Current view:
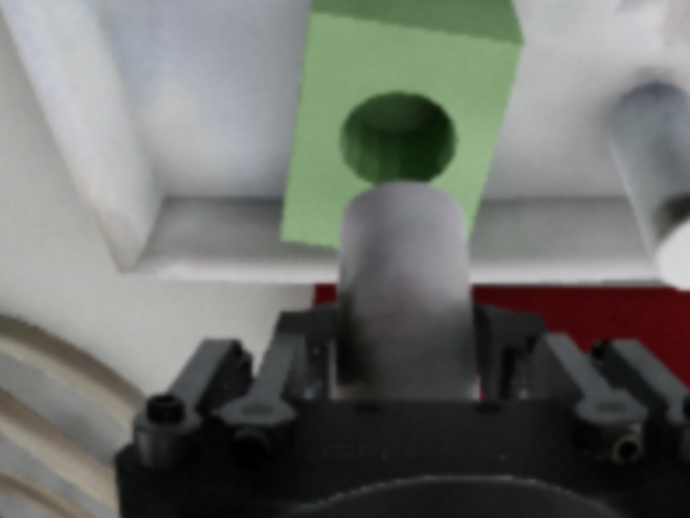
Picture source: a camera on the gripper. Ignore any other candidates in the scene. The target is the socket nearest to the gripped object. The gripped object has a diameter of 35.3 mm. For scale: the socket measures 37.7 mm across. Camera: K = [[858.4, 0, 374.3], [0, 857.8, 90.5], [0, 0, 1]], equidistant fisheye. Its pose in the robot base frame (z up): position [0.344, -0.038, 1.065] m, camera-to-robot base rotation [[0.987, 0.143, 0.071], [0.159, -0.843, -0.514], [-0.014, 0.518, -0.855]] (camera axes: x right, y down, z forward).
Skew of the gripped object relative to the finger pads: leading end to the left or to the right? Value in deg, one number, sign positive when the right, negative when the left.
0
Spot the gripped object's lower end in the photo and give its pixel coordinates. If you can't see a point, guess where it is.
[402, 217]
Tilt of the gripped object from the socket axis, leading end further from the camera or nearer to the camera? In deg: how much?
9° nearer
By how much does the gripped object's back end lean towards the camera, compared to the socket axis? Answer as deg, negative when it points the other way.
-9
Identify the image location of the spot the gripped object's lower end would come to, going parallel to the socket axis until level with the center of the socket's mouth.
[400, 148]
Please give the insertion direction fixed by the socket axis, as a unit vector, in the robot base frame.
[0.00, 0.00, -1.00]
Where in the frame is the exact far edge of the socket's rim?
[399, 189]
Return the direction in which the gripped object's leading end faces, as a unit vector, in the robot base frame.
[-0.04, 0.16, -0.99]
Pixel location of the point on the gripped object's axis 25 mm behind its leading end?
[403, 286]
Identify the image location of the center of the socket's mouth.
[398, 142]
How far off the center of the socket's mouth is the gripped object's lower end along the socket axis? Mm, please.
34.8 mm
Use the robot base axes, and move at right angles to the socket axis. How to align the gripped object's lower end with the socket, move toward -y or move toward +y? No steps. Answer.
+y
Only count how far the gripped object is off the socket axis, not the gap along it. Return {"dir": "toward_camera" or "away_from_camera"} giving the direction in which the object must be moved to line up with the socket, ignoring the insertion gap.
{"dir": "toward_camera"}
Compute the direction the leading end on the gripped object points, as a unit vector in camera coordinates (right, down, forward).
[0.00, -0.65, 0.76]
